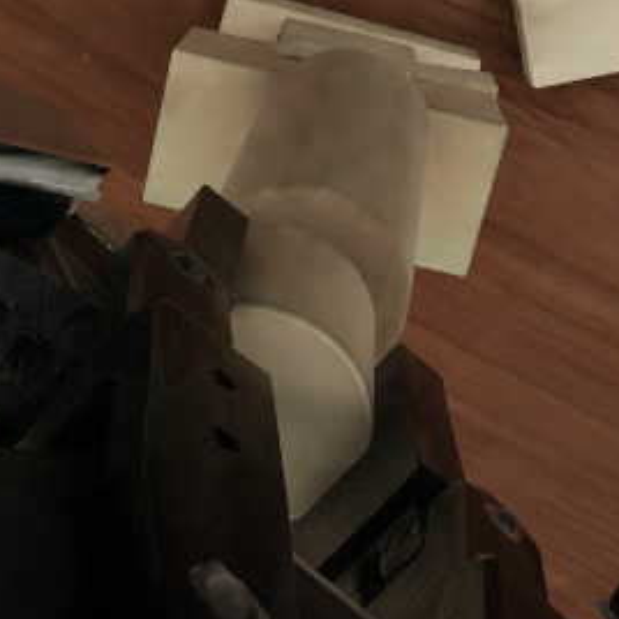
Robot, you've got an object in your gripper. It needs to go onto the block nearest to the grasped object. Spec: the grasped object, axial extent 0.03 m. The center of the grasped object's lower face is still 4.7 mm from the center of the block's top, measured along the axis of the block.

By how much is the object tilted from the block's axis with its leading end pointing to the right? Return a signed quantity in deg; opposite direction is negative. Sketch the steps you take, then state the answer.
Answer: Leading end at (268, 321)
10 mm back along its center line: (262, 350)
If it were straight, that would be at (263, 348)
The difference has a component of 0.6 px to the left
At about 7.73 px/mm, that's 0.6 / 7.73 = 0.1 mm
Its back end leans asin(0.1 / 10) = 1° that way, so its leading end points to the right
Final answer: +1

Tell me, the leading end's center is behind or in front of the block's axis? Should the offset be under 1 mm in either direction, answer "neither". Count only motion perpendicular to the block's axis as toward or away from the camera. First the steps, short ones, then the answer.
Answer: Leading end at (268, 321), block at (296, 295)
Gap along the axis ≈ 4.7 mm
Pushed straight on, it lands at (270, 310)
Its miss has a component of 18.9 px away from the viewer
Scale that way ≈ 6.75 px/mm
Offset = 18.9 / 6.75 = 2.8 mm
Final answer: behind

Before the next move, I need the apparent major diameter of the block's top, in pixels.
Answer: 226

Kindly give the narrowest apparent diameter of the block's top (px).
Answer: 211

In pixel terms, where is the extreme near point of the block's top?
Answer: (314, 186)

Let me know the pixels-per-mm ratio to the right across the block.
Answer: 7.2
